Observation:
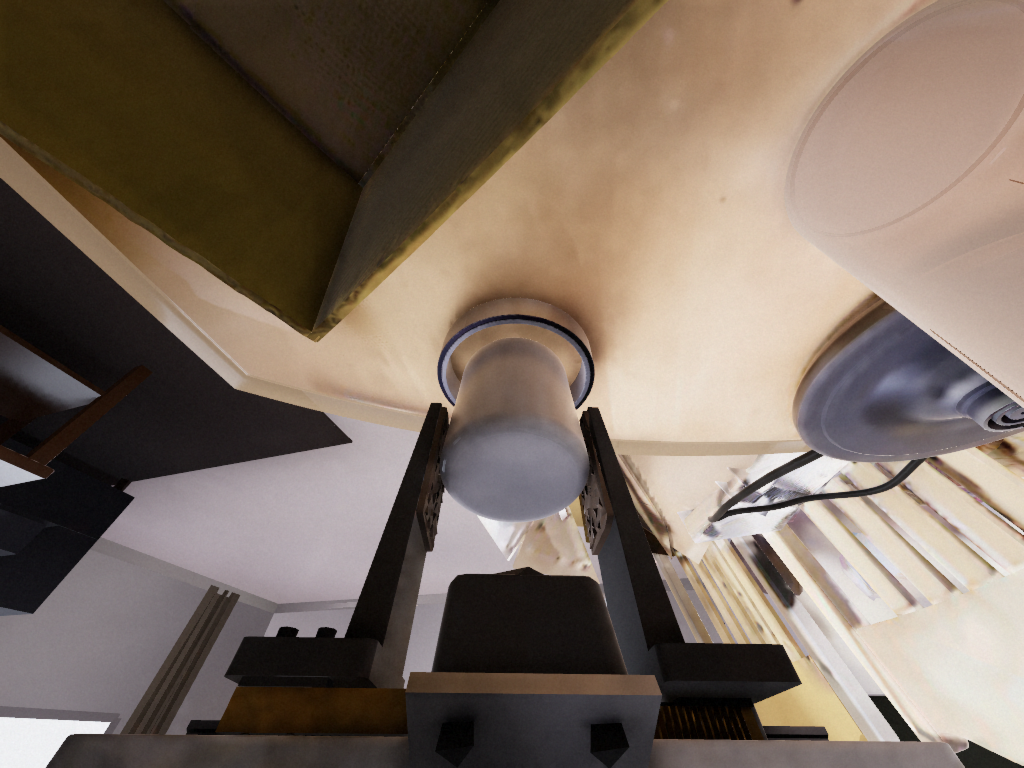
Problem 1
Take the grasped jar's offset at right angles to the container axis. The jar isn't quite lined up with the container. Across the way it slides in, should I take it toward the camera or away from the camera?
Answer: away

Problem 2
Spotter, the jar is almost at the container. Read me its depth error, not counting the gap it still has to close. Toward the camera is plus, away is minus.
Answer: +6.0 mm

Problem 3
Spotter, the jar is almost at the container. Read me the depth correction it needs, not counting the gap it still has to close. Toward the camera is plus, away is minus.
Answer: -6.0 mm

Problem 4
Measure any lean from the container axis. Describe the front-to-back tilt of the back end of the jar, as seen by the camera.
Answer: Leaning toward the camera
